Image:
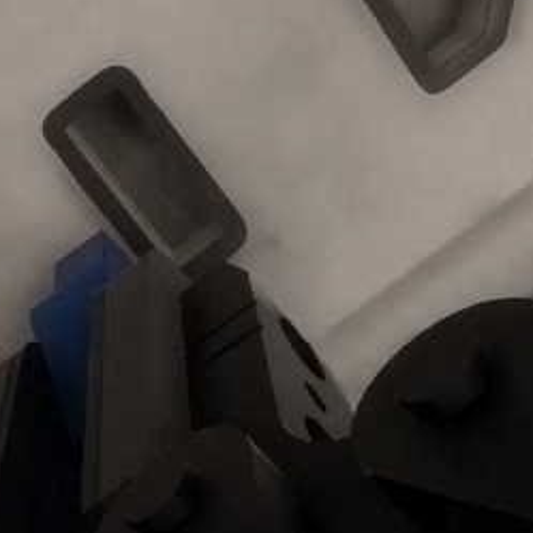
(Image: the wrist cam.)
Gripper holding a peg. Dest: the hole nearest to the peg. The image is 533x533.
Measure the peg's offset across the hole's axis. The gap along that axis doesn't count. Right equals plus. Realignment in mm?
2 mm
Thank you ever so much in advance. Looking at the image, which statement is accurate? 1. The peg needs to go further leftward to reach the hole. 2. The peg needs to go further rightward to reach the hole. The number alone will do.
2
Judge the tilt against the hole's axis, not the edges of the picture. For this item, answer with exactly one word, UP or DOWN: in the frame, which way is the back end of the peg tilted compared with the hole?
DOWN
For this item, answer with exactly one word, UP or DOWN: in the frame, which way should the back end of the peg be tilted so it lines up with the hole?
UP
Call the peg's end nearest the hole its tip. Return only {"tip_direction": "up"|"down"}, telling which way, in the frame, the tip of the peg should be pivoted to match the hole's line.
{"tip_direction": "down"}
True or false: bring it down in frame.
False
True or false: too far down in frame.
True
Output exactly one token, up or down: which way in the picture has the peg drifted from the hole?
down
